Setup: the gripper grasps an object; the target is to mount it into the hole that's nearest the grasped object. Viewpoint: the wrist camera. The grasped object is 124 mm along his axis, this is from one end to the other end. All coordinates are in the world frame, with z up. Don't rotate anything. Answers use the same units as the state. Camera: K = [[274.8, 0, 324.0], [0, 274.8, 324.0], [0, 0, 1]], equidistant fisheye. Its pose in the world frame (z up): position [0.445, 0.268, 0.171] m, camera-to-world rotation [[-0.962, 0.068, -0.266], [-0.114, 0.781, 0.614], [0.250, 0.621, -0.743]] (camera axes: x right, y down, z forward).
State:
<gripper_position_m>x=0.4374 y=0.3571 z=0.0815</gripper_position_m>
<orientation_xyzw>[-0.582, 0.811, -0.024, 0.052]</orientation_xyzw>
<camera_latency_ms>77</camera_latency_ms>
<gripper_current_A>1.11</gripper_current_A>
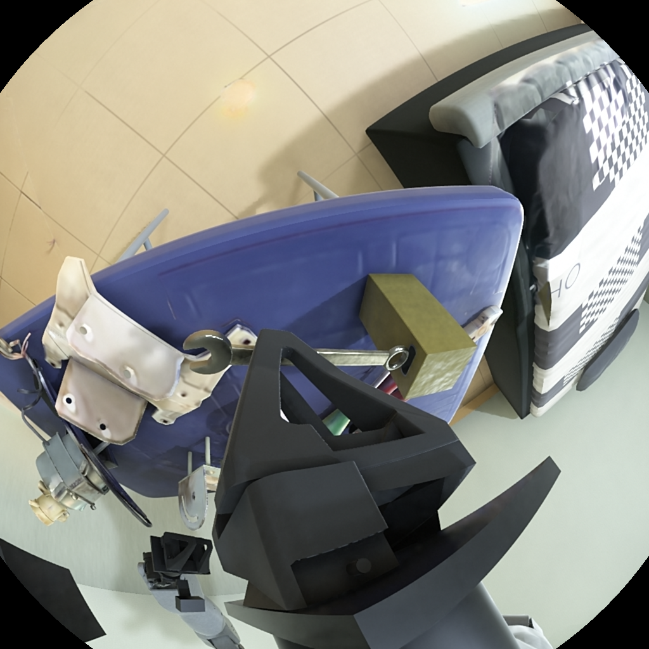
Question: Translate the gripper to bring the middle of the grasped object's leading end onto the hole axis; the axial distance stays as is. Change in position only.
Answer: x=0.0000 y=0.0012 z=0.0011
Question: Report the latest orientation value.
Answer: [-0.582, 0.811, -0.024, 0.052]
